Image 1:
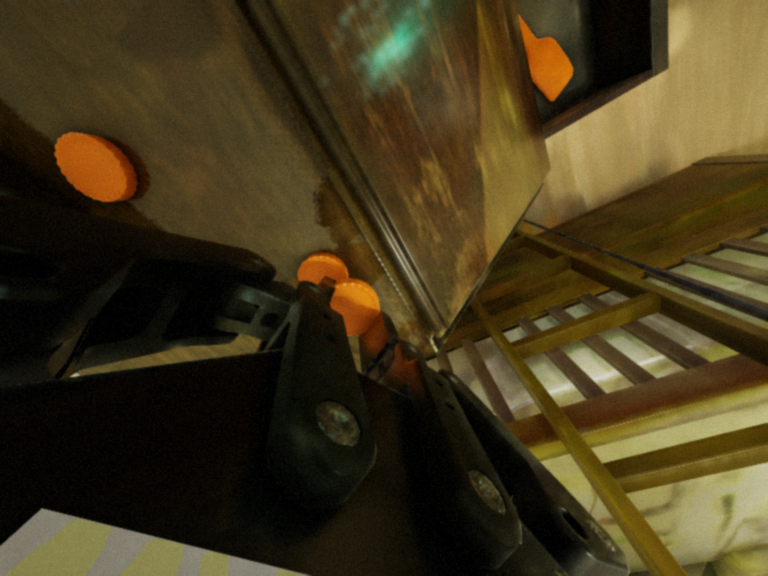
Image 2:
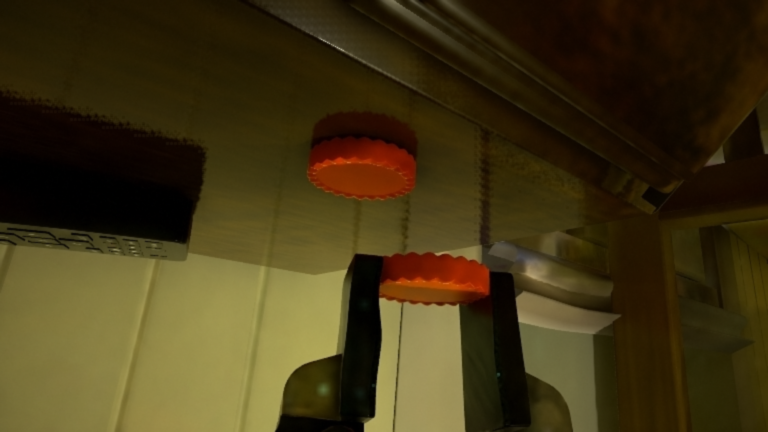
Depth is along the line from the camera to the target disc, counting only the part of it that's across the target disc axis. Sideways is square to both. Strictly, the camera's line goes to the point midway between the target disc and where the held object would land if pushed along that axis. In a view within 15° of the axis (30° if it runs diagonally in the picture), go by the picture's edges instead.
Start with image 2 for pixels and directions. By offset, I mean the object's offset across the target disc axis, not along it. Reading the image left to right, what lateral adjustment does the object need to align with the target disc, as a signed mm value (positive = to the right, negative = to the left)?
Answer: -20.6 mm
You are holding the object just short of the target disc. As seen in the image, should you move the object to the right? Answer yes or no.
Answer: No
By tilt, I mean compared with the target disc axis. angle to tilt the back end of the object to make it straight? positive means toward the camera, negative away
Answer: -5°
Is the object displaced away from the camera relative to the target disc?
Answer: No
